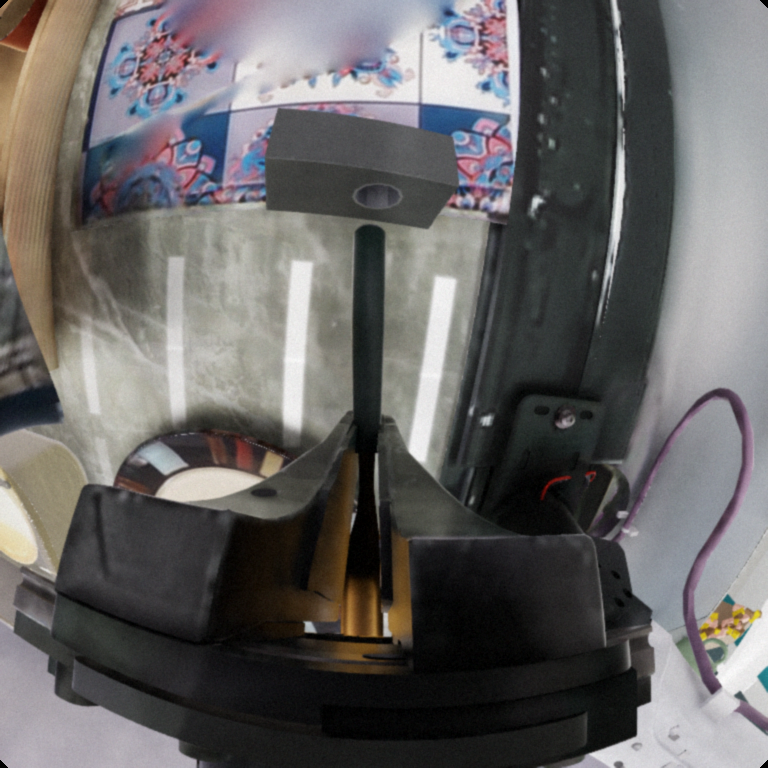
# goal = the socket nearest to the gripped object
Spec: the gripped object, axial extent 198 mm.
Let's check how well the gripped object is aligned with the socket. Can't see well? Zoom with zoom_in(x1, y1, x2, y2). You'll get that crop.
zoom_in(310, 150, 500, 340)
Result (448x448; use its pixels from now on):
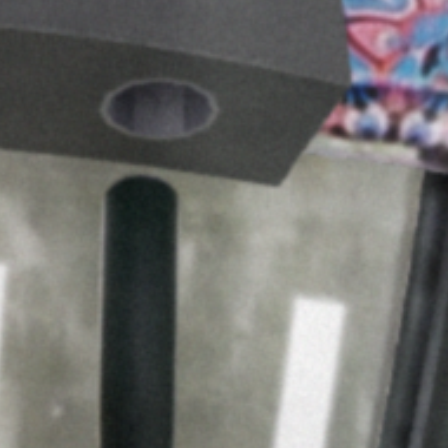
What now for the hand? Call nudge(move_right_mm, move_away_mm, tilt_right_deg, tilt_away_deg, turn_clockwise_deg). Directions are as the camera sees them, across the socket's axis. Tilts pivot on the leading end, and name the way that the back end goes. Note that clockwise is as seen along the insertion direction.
nudge(2.7, -10.7, 0, 0, 0)
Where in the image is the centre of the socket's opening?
(159, 110)
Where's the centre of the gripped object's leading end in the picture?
(141, 183)
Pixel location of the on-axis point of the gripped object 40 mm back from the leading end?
(136, 395)
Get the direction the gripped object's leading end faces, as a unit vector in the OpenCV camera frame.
[0.01, -0.99, 0.16]
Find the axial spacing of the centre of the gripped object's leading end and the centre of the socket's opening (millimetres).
8.5 mm
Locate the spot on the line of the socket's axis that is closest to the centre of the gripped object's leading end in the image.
(158, 149)
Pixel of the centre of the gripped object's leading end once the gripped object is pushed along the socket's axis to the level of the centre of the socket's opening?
(142, 145)
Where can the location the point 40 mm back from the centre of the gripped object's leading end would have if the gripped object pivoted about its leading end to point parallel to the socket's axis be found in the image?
(136, 396)
